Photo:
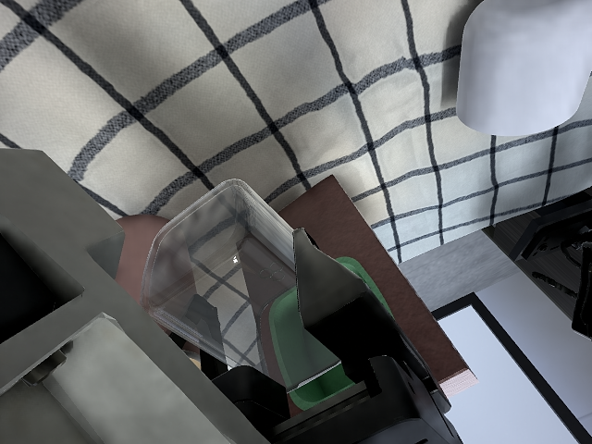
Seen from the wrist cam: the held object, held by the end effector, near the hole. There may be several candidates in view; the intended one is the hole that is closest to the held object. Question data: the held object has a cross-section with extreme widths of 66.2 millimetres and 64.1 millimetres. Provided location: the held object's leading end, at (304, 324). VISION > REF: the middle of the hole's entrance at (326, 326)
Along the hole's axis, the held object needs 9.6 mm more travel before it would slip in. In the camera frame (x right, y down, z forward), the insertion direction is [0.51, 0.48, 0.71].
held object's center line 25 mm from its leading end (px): (280, 305)
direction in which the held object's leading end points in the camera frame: [0.54, 0.61, 0.59]
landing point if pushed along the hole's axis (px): (311, 328)
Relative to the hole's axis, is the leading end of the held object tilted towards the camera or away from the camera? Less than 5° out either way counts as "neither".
towards
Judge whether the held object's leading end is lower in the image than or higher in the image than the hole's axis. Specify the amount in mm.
4.7 mm lower
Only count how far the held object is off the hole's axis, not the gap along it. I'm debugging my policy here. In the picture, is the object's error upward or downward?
Downward
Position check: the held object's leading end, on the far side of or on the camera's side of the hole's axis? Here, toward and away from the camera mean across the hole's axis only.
far side
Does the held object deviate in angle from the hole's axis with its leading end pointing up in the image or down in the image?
down
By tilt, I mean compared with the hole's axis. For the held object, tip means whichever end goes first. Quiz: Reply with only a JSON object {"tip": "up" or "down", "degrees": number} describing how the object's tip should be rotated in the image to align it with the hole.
{"tip": "up", "degrees": 7.9}
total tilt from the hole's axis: 10.5°
